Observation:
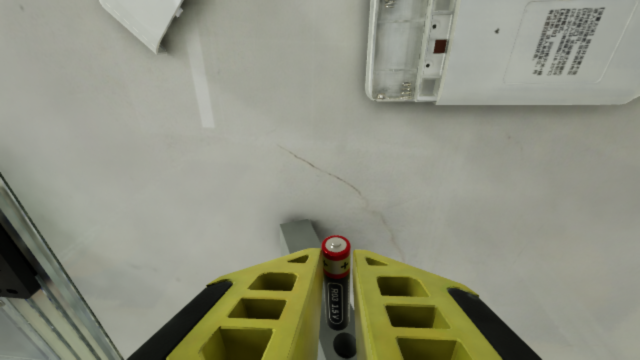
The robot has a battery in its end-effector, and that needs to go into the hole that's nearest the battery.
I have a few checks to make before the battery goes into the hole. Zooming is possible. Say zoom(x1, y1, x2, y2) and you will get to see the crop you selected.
zoom(270, 210, 420, 360)
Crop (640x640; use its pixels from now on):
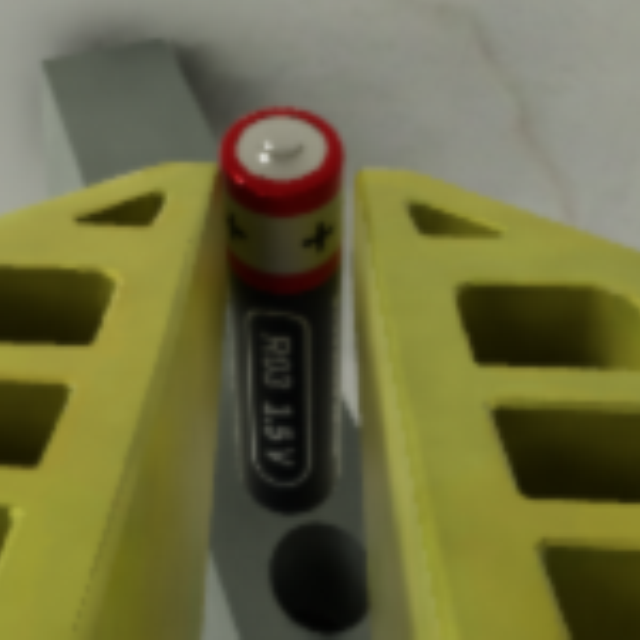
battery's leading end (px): (288,468)
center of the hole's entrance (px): (322,576)
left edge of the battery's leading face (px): (239,459)
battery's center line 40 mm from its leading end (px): (282,178)
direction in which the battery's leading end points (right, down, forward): [0.05, 0.87, 0.50]
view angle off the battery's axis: 32°

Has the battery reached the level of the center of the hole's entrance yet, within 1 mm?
no
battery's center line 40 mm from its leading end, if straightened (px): (326,178)
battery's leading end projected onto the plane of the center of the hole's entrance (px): (278,554)

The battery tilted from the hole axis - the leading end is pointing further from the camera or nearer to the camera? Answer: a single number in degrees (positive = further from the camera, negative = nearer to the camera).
+1

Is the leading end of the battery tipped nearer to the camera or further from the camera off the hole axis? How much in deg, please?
further, 1°

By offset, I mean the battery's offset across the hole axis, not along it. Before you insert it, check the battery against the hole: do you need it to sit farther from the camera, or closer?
Closer

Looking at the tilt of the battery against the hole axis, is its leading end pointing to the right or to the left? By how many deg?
right, 5°

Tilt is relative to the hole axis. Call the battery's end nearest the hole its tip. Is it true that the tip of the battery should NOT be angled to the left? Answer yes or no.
no
